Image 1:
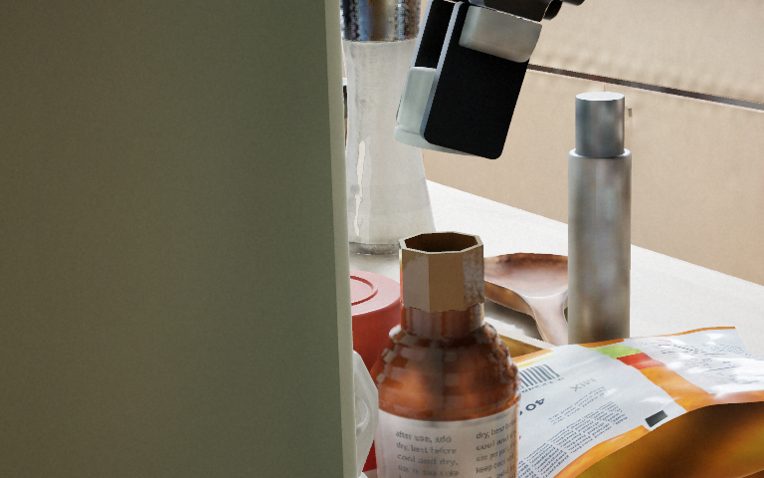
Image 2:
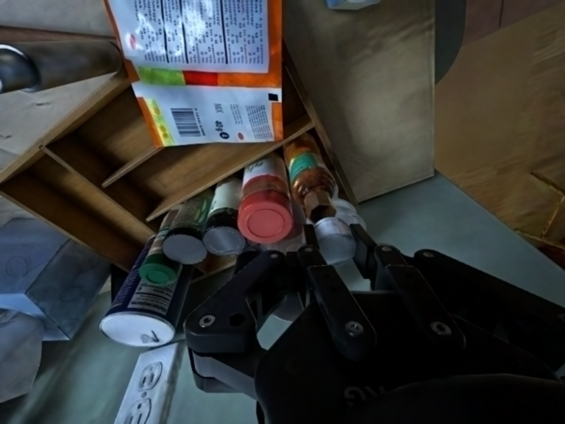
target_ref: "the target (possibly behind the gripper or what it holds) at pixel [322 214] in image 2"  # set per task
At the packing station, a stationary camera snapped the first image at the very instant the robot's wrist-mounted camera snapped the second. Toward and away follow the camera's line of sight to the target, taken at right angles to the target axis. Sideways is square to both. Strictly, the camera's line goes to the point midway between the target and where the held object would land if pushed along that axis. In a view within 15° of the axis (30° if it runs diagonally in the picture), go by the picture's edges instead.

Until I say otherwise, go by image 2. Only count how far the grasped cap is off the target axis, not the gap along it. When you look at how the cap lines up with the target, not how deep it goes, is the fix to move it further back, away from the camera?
Yes
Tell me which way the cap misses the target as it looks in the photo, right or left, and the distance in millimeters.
Right, 1.0 millimeters
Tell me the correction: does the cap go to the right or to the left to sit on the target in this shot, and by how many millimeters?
To the left, 1.0 millimeters
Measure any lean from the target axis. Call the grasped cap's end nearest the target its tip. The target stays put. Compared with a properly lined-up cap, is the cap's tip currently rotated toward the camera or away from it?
The tip is rotated 12° away from the camera.
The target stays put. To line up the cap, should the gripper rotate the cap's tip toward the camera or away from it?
Rotate the tip 12° toward the camera.
